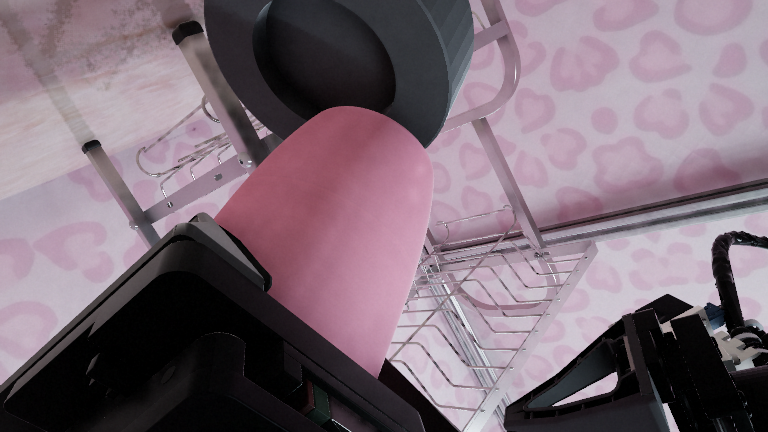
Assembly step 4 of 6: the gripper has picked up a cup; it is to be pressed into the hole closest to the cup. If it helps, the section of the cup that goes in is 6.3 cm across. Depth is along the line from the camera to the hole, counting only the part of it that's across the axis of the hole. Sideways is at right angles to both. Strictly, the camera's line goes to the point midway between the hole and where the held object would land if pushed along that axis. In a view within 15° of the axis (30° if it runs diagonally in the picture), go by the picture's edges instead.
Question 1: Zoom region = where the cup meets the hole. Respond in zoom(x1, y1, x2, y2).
zoom(140, 0, 550, 410)
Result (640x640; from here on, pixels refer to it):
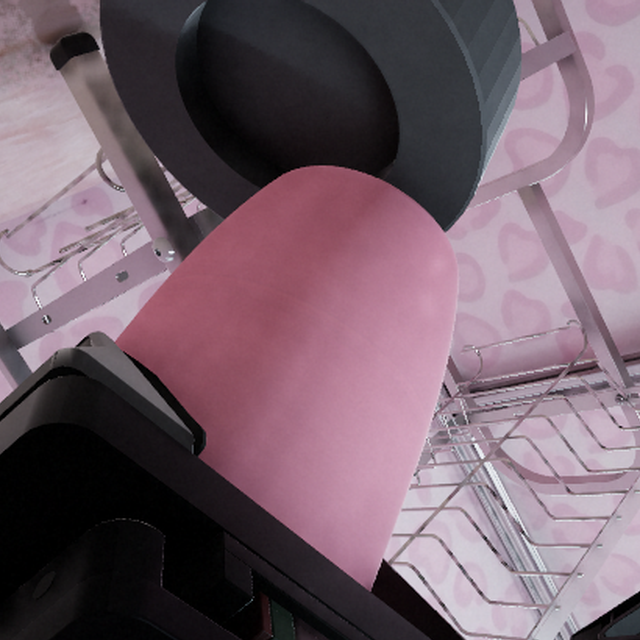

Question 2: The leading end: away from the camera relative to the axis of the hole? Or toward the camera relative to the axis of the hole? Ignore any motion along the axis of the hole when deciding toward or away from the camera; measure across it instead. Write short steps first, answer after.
Leading end at (362, 242), hole at (284, 109)
Gap along the axis ≈ 12.3 mm
Pushed straight in, it lands at (378, 214)
Its miss has a component of 33.5 px away from the camera
Scale that way ≈ 2.61 px/mm
Offset = 33.5 / 2.61 = 12.8 mm
Final answer: away

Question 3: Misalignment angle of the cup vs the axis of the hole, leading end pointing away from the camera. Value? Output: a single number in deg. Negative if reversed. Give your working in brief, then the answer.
If it were straight, the cup would be seen about 48° from end-on
It's seen about 53° from end-on
Its rear end leans 53 - 48 = 5° away from the camera, so its leading end points toward the camera
Final answer: -5
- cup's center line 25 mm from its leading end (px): (324, 309)
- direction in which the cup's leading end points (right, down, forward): [0.38, -0.76, 0.53]
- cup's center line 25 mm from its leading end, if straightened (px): (326, 305)
